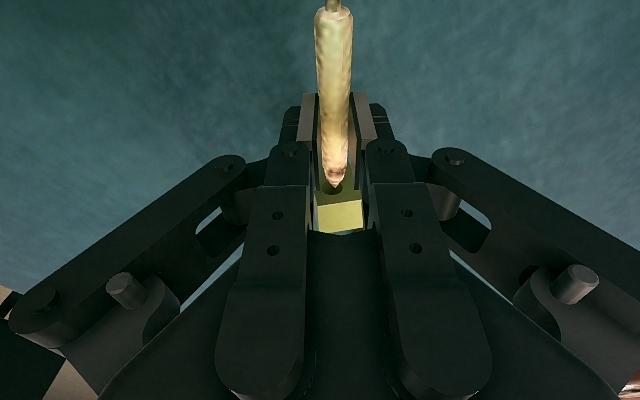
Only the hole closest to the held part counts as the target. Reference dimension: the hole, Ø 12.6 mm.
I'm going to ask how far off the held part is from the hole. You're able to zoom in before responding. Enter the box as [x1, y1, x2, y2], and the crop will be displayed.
[280, 120, 380, 220]
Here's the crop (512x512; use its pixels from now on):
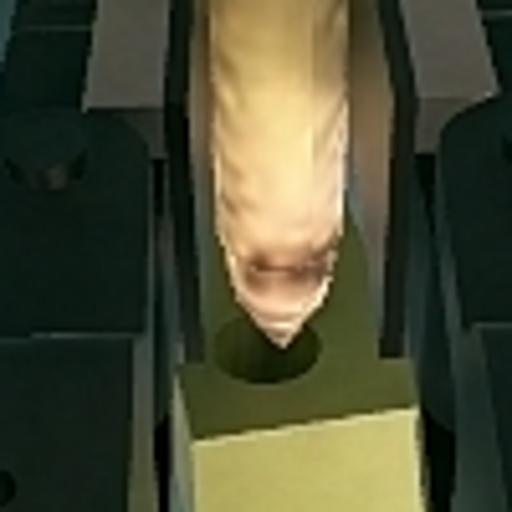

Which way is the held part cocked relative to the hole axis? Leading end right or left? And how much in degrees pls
0°

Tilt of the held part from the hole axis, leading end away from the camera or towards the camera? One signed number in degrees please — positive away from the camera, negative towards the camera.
13

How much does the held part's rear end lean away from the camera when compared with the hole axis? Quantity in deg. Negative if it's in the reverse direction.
-13

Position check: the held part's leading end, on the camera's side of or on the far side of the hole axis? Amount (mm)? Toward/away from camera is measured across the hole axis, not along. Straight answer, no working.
camera's side, 2.3 mm

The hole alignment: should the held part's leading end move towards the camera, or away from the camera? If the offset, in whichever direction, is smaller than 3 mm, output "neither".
neither
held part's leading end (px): (280, 339)
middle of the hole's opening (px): (266, 347)
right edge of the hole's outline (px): (321, 346)
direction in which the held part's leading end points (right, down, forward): [0.05, 0.56, 0.83]
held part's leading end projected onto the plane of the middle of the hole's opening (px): (281, 360)
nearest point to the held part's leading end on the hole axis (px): (265, 327)
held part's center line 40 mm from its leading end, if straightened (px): (278, 14)
